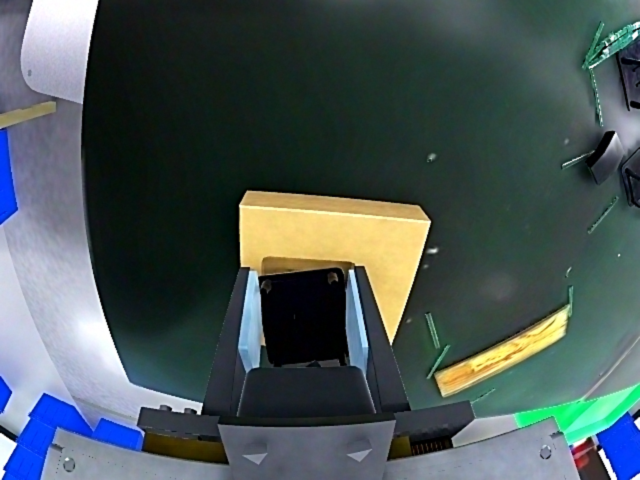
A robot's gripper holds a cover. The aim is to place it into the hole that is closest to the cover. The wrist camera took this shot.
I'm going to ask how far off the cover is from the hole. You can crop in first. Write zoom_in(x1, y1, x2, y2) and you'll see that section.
zoom_in(240, 200, 420, 380)
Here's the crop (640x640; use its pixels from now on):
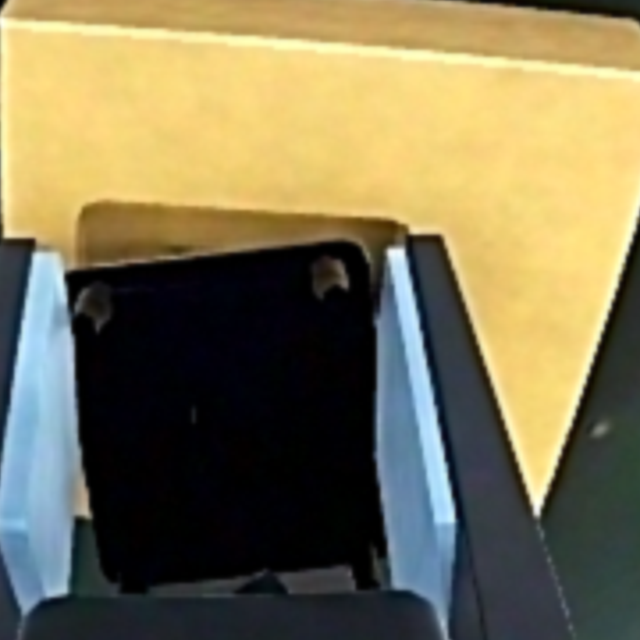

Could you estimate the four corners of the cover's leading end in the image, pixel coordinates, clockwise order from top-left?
[53, 266], [367, 233], [395, 551], [103, 581]

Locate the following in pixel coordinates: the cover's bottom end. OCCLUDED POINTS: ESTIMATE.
[229, 417]

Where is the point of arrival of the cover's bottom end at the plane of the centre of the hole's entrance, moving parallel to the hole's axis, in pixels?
[230, 364]

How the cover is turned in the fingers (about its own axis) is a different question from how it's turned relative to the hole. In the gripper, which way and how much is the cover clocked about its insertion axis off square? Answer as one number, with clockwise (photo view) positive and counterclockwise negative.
-6°

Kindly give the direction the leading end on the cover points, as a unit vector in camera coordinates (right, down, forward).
[-0.04, -0.07, 1.00]

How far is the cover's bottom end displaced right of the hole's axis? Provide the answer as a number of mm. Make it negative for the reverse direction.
-0.4

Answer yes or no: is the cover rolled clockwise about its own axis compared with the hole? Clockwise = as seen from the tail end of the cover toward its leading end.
no

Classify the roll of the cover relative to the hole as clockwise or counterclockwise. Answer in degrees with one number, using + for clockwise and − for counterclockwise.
-11

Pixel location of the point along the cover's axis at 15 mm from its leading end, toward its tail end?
[228, 457]

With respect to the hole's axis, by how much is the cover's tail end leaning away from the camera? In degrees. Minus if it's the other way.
-25

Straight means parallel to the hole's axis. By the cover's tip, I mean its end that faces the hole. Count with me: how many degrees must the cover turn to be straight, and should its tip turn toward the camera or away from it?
25 degrees, toward the camera.

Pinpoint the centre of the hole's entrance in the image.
[233, 354]

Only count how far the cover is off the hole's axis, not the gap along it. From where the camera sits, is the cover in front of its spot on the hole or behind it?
behind

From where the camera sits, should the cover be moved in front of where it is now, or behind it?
in front
